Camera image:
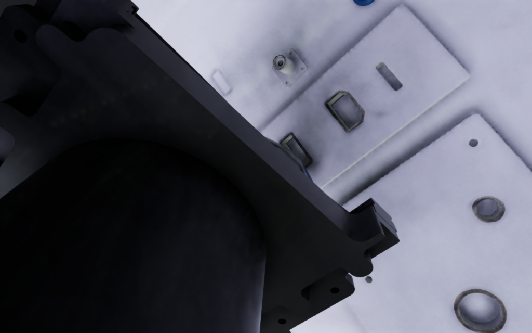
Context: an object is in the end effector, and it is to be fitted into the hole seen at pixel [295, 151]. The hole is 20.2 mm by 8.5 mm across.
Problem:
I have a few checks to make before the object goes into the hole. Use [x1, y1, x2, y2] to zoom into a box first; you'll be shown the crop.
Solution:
[230, 110, 360, 240]
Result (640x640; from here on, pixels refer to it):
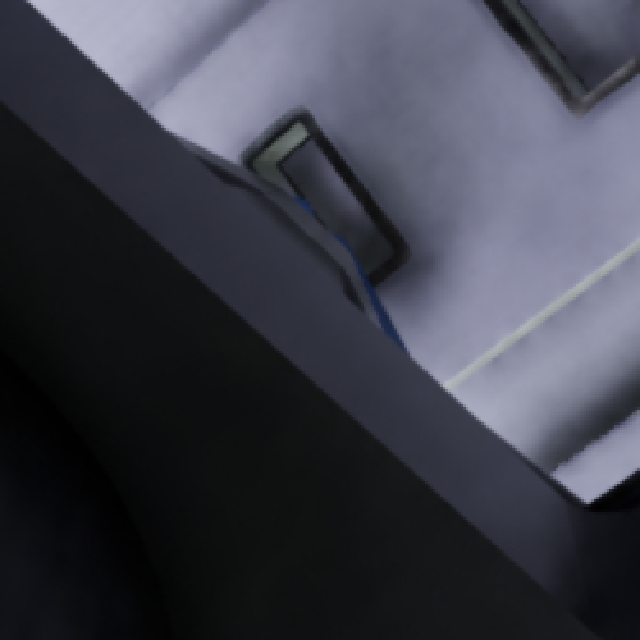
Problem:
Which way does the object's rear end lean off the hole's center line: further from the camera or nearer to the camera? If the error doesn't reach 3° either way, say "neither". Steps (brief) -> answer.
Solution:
Leading end at [358, 316]
10 mm back along its center line: [311, 297]
If it were straight, that would be at [327, 322]
The difference has a component of 14.6 px further from the camera
At about 8.44 px/mm, that's 14.6 / 8.44 = 1.7 mm
Its rear end leans asin(1.7 / 10) = 10° that way, so its leading end points nearer to the camera
=> further
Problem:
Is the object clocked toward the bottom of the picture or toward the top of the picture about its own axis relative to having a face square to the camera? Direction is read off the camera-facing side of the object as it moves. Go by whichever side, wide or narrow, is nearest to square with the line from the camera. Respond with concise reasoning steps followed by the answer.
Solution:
Across its leading end, its midline runs from [336, 332] to [379, 299]
Square to the camera, that would run from [347, 342] to [368, 289]
So it's rolled about 35° toward the bottom of the picture
=> down
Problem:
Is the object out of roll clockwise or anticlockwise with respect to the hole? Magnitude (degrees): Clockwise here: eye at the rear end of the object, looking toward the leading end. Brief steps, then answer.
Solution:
Across its leading end, its midline runs from [336, 332] to [379, 299]
Matched to the hole, that would run from [337, 333] to [379, 299]
So it's rolled about 1° clockwise
=> 1° clockwise
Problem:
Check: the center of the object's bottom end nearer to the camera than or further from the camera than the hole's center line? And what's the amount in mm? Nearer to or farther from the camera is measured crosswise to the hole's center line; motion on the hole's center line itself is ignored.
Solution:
5.1 mm nearer
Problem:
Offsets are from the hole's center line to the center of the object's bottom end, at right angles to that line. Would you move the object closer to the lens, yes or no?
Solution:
No
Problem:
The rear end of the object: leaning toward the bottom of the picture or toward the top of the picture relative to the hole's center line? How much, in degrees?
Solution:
17° up
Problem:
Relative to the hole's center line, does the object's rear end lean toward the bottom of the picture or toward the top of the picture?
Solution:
up
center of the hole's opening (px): [320, 207]
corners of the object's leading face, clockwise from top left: [304, 272], [346, 238], [414, 363], [370, 396]
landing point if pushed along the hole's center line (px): [373, 313]
